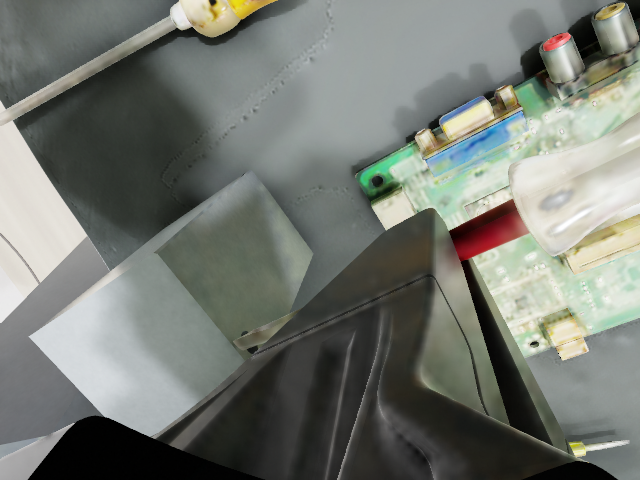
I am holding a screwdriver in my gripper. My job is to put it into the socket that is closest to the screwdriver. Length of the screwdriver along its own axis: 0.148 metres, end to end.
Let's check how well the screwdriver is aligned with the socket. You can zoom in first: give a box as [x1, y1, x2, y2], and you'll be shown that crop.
[190, 280, 320, 410]
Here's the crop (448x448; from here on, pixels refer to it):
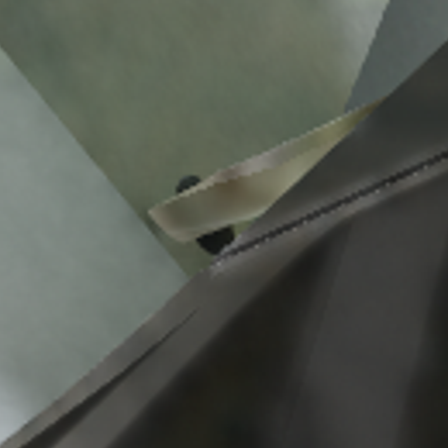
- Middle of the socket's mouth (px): (205, 215)
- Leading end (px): (165, 227)
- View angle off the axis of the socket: 57°
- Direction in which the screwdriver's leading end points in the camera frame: [-0.75, 0.41, 0.52]
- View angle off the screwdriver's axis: 45°
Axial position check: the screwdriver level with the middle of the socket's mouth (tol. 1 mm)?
Yes
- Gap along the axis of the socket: 1 mm
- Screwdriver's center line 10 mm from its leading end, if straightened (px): (286, 162)
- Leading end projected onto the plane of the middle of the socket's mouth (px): (157, 231)
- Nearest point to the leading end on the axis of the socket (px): (212, 212)
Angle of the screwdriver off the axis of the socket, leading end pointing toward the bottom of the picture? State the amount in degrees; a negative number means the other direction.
-3
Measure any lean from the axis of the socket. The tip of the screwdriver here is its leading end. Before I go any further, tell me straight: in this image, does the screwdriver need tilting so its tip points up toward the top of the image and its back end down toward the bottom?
No
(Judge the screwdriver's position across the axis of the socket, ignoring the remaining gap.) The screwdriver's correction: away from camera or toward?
Away from the camera.
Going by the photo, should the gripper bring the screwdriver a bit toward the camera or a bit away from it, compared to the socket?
A bit away from the camera, 6 mm.
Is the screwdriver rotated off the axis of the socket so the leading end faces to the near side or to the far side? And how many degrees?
Far side, 11°
